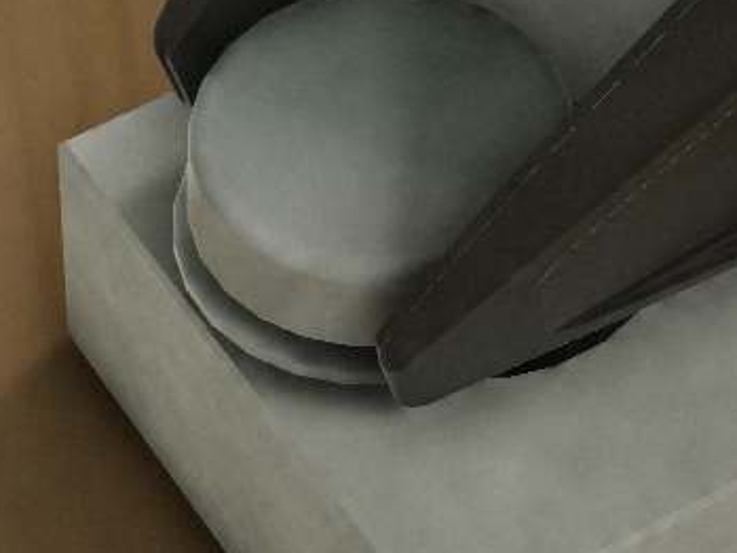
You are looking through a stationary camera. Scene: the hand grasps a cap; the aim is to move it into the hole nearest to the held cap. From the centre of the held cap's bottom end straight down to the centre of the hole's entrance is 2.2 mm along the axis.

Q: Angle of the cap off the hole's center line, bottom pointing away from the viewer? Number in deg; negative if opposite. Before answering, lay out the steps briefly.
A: If it were straight, the cap would be seen about 39° from end-on
It's seen about 35° from end-on
Its back end leans 39 - 35 = 4° toward the viewer, so its bottom points away from the viewer
Answer: 4
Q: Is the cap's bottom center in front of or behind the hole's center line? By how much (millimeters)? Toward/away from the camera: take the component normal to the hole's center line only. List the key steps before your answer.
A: Bottom at (366, 227), hole at (467, 223)
Gap along the axis ≈ 2.2 mm
Pushed straight in, it lands at (365, 244)
Its miss has a component of 30.9 px toward the viewer
Scale that way ≈ 9.73 px/mm
Offset = 30.9 / 9.73 = 3.2 mm
Answer: In front, 3.2 mm
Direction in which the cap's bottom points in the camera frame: [0.10, 0.50, 0.86]
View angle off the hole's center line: 39°
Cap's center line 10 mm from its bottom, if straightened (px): (375, 145)
